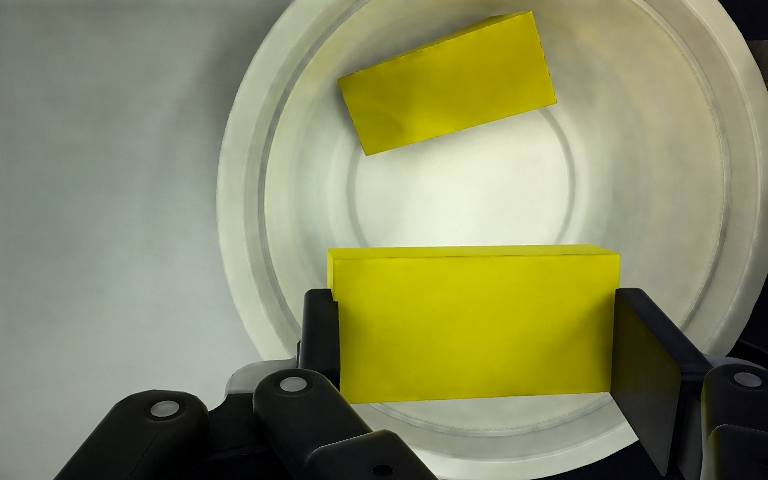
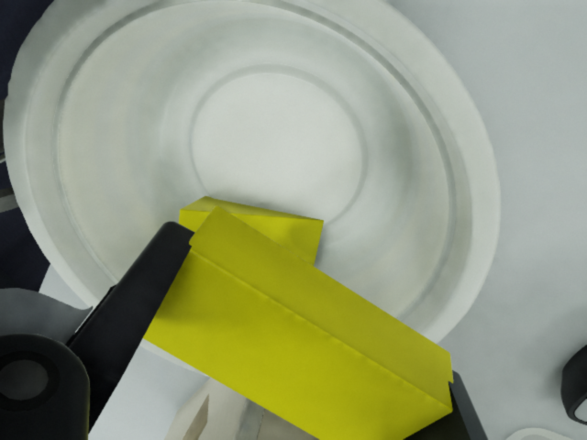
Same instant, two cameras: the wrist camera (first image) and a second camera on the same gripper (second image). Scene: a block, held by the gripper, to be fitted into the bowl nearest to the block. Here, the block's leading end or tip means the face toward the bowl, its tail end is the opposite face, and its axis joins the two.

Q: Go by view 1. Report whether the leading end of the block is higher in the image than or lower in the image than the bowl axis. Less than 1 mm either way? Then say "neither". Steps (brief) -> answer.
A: Leading end at (461, 312), bowl at (512, 207)
Gap along the axis ≈ 35.3 mm
Pushed straight in, it lands at (431, 280)
Its miss has a component of 71.6 px toward the bottom of the picture
Scale that way ≈ 3.73 px/mm
Offset = 71.6 / 3.73 = 19.2 mm
Answer: lower
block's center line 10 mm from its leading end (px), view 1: (473, 322)
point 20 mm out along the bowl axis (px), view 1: (536, 216)
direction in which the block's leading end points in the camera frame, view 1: [-0.15, -0.13, 0.98]
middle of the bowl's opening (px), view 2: (233, 236)
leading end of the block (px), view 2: (302, 318)
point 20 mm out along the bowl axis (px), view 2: (210, 277)
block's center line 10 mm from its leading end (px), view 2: (292, 352)
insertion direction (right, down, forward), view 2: [0.19, -0.53, 0.82]
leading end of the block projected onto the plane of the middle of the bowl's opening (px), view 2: (323, 232)
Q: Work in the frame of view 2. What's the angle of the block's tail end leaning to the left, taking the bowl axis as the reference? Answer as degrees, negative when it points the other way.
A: +1
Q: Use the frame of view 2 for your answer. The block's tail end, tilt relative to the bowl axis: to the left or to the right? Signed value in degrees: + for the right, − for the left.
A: -1
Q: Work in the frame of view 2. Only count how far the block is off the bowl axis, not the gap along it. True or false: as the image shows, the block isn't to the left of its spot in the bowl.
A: True
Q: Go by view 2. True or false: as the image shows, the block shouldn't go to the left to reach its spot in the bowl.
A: False
